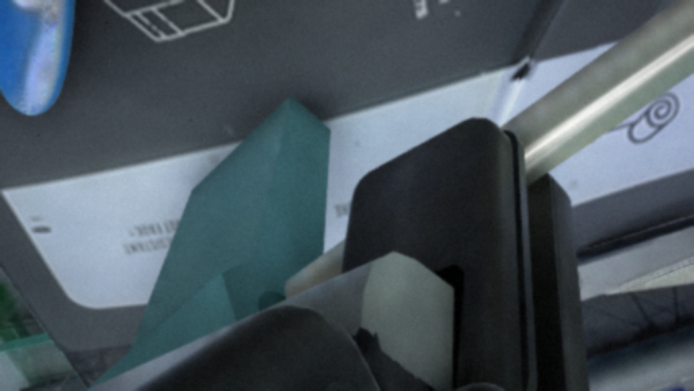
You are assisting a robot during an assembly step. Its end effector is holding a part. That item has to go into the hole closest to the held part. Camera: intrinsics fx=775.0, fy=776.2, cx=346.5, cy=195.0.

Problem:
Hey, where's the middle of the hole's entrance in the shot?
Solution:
[284, 319]
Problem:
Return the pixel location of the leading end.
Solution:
[300, 305]
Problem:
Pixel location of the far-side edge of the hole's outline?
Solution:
[297, 308]
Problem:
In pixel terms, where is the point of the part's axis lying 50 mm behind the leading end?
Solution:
[616, 85]
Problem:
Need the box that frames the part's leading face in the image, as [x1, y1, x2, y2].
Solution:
[280, 281, 319, 330]
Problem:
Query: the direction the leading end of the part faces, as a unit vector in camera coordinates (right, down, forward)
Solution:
[-0.76, 0.56, 0.33]
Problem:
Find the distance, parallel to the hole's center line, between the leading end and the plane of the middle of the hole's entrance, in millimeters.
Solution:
3.2 mm
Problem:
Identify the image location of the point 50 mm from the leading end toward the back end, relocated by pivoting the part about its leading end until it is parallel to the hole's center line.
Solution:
[600, 66]
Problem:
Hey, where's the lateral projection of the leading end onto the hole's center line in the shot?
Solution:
[299, 307]
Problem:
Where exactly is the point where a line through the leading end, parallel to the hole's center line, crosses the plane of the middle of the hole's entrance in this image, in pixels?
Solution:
[284, 318]
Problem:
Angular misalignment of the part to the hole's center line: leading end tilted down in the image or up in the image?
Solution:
up
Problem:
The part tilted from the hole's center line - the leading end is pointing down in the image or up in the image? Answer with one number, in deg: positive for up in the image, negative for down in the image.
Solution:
3
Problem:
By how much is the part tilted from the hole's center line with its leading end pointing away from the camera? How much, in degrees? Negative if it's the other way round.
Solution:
-4
